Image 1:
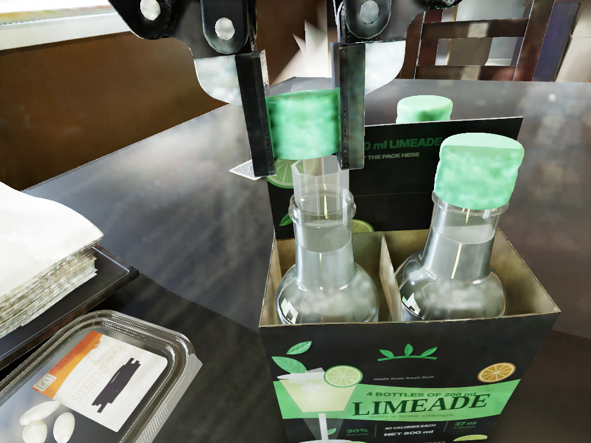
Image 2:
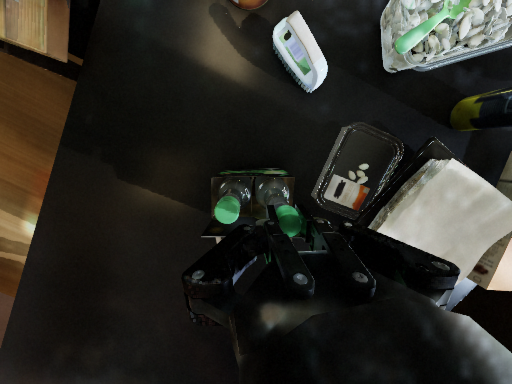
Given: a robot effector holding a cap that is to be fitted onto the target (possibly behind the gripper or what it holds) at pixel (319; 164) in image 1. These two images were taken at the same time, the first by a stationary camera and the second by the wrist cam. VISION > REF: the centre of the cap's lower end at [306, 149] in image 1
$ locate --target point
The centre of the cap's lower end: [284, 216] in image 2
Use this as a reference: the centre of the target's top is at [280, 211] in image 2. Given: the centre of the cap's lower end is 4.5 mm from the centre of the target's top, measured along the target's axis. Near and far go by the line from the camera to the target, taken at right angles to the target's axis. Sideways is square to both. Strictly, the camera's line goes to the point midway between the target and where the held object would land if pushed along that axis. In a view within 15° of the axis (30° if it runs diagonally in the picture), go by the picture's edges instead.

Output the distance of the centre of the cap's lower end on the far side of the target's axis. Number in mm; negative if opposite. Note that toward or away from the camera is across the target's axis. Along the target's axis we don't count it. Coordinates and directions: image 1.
4.0
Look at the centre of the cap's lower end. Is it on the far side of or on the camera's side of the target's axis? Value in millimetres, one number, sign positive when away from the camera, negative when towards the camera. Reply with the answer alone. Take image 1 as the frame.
4.0
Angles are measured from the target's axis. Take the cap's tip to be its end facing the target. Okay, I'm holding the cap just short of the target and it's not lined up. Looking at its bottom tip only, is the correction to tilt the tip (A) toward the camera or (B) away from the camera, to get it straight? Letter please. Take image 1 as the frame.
B
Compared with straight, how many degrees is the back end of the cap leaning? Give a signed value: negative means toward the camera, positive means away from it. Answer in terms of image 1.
+7°
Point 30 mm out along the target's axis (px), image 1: [314, 73]
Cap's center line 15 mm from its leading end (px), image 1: [302, 105]
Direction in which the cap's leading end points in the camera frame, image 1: [0.11, 0.89, 0.45]
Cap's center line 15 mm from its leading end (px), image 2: [288, 224]
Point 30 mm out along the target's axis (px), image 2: [285, 223]
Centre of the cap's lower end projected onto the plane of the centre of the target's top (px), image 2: [284, 214]
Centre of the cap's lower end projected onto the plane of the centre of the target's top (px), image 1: [307, 161]
